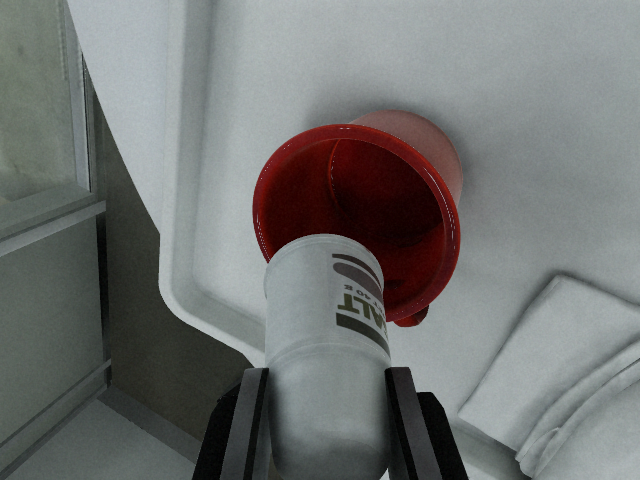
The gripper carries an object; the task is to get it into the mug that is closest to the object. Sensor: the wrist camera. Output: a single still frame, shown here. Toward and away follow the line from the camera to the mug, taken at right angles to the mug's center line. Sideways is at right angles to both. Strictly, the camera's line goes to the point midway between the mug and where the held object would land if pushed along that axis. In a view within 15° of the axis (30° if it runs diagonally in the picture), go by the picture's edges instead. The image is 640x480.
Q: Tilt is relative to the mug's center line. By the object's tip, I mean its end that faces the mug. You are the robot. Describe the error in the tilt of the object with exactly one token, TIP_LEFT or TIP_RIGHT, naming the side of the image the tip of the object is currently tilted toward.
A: TIP_LEFT

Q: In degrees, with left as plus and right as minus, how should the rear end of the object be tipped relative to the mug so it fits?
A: +22°

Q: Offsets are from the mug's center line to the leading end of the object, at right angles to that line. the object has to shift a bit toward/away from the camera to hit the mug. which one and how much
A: toward, 8.5 mm

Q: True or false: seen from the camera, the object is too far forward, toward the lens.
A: False

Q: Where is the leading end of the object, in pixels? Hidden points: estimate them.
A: x=323, y=284

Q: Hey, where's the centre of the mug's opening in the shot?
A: x=343, y=235

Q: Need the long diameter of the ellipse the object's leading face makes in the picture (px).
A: 119 px

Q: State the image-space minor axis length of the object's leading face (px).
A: 95 px

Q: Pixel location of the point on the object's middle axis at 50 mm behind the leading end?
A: x=326, y=395

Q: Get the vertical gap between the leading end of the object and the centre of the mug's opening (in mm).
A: 23.4 mm

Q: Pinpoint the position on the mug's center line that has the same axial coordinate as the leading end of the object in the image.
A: x=322, y=261

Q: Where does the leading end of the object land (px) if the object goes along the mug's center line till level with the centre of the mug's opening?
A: x=344, y=256

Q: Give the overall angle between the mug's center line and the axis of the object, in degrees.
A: 24°
